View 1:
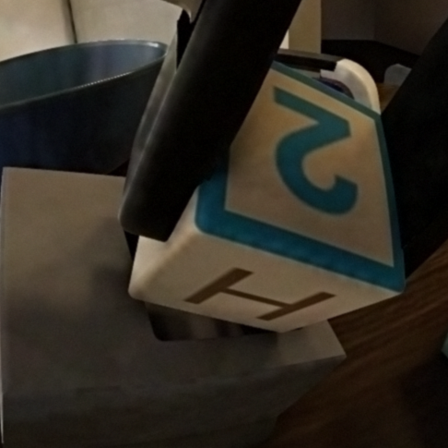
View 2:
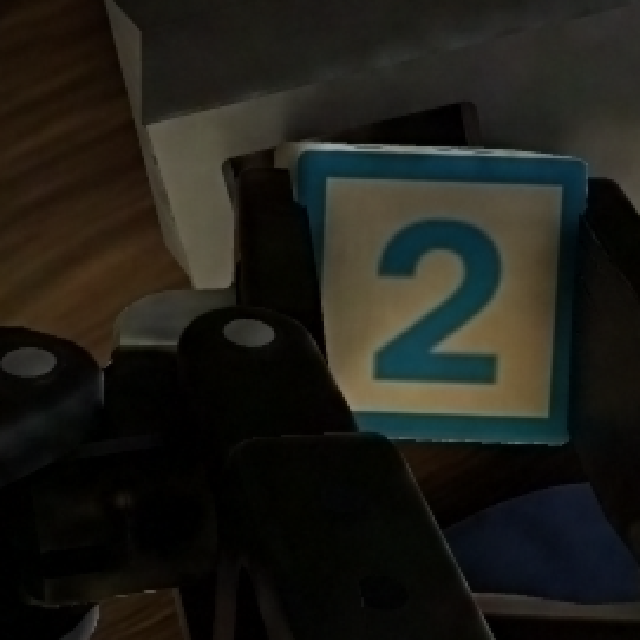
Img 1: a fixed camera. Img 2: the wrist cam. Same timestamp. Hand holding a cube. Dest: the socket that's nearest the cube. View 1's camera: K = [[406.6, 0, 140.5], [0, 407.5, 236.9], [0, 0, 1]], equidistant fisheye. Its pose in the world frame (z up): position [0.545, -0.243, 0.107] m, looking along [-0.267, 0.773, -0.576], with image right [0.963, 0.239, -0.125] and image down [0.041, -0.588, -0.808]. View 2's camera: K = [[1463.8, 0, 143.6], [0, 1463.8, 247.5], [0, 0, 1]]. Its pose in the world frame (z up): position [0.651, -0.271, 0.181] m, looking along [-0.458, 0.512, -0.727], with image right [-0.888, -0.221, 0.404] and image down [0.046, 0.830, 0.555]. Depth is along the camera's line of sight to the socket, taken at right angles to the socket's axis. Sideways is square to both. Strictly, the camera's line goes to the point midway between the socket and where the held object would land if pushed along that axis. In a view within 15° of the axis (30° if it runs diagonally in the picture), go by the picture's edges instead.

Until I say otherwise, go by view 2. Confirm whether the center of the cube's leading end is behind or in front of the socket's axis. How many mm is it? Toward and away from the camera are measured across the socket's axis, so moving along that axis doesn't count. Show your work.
View 2: leading end at x=390, y=267, socket at x=369, y=237
View 1: leading end at x=220, y=239, socket at x=210, y=268
Let g be the gap along the axis, d the offset away from view 2's camera, and s the offset to the right in view 2
s ≈ 1.6 mm
In view 2 it looks 4.3 mm out along the axis: 0.54 g + 0.84 d - 0.01 s = 4.3
In view 1 it looks 5.6 mm out along the axis: 0.78 g + 0.46 d - 0.43 s = 5.6
Solving: g = 8.1 mm, d = -0.1 mm
=> 0.1 mm in front

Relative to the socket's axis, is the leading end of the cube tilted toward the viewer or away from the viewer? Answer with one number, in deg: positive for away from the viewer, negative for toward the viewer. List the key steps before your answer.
Leading end at x=390, y=267
30 mm back along its center line: x=436, y=298
If it were straight, that would be at x=432, y=416
The difference has a component of 95.1 px toward the viewer
At about 7.49 px/mm, that's 95.1 / 7.49 = 12.7 mm
Its back end leans asin(12.7 / 30) = 25° that way, so its leading end points away from the viewer
=> 25

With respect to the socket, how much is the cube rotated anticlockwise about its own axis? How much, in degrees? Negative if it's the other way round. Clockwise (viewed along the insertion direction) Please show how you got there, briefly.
Across its leading end, its midline runs from x=384, y=387 to x=396, y=145
Matched to the socket, that would run from x=420, y=382 to x=360, y=149
So it's rolled about 17° clockwise
=> -17
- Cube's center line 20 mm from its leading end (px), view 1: x=276, y=190
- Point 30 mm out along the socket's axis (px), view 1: x=279, y=140
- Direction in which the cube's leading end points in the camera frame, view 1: [-0.25, 0.36, 0.90]
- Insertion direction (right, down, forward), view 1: [-0.28, 0.72, 0.63]
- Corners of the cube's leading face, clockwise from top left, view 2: x=274, y=141, x=519, y=149, x=505, y=391, x=264, y=382
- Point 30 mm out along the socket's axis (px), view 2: x=406, y=375
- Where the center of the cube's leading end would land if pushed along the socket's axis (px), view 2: x=381, y=233
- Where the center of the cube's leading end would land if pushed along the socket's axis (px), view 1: x=203, y=268
